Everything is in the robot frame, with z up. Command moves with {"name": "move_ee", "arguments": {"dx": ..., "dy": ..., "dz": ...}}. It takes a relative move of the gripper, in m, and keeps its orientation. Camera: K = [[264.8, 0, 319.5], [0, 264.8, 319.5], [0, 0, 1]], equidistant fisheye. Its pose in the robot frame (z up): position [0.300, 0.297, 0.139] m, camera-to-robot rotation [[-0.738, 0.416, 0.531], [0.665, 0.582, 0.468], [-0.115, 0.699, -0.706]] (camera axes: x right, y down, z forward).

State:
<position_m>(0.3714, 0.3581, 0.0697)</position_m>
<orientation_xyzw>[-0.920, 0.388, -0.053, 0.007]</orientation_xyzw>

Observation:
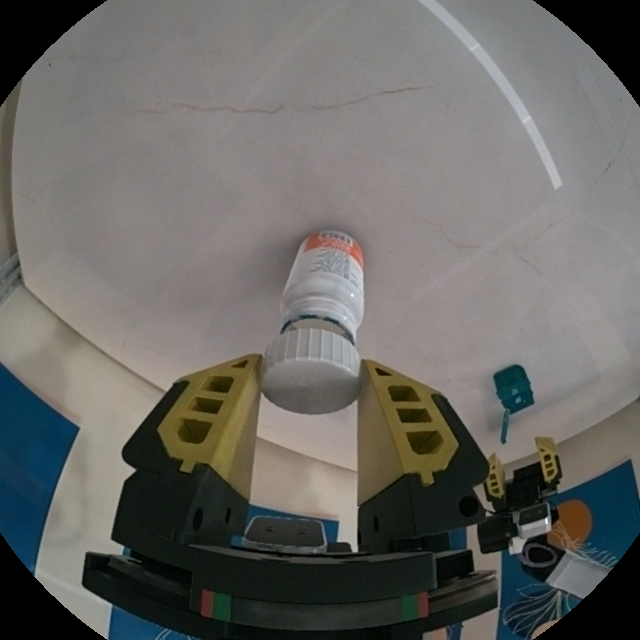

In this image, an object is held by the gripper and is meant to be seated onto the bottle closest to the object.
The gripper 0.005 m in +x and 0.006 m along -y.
{"name": "move_ee", "arguments": {"dx": 0.0050, "dy": -0.0060, "dz": 0.0000}}

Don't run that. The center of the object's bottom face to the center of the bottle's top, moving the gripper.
{"name": "move_ee", "arguments": {"dx": -0.0002, "dy": 0.0006, "dz": -0.0117}}
